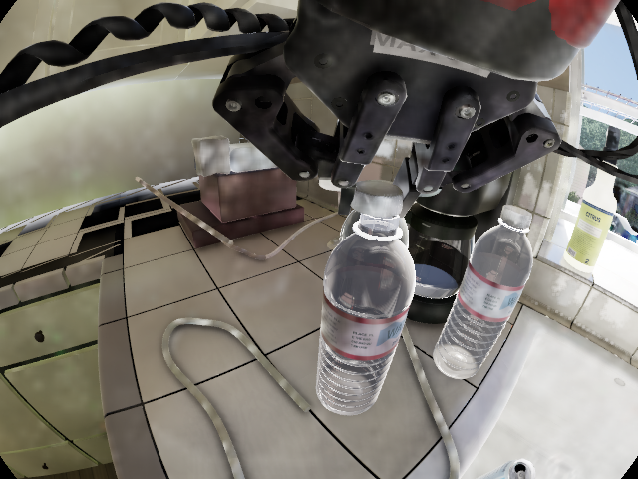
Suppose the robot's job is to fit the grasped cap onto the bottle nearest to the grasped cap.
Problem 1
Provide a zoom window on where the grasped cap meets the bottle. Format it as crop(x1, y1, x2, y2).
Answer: crop(330, 160, 430, 260)
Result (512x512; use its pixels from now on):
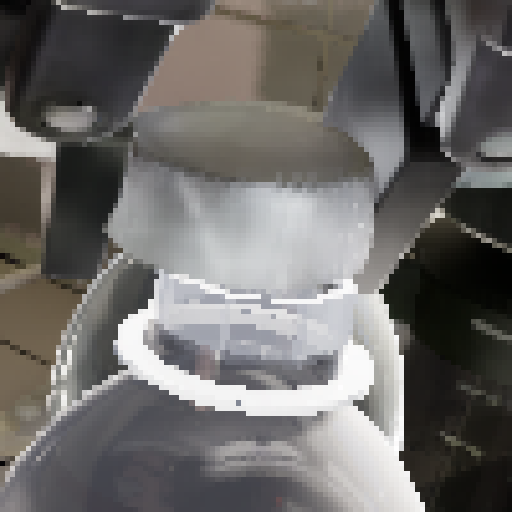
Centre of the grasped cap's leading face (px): [235, 235]
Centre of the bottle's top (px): [257, 267]
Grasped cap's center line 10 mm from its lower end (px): [246, 151]
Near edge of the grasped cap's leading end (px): [226, 289]
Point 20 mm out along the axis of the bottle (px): [278, 104]
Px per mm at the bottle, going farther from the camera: 2.7
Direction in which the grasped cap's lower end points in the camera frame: [-0.03, 0.86, 0.50]
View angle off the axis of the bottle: 71°
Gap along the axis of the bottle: 6.2 mm
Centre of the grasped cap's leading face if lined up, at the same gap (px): [263, 218]
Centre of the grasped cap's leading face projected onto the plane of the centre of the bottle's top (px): [228, 286]
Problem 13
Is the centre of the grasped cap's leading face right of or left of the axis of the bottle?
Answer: Left
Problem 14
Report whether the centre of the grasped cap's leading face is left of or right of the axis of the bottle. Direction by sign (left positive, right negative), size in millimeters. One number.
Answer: 3.0
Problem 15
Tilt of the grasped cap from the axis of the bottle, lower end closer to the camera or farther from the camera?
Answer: Farther
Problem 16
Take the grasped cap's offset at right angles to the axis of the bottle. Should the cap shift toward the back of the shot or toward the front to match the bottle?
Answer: Toward the back
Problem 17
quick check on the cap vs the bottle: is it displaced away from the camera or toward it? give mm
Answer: toward the camera, 8.3 mm
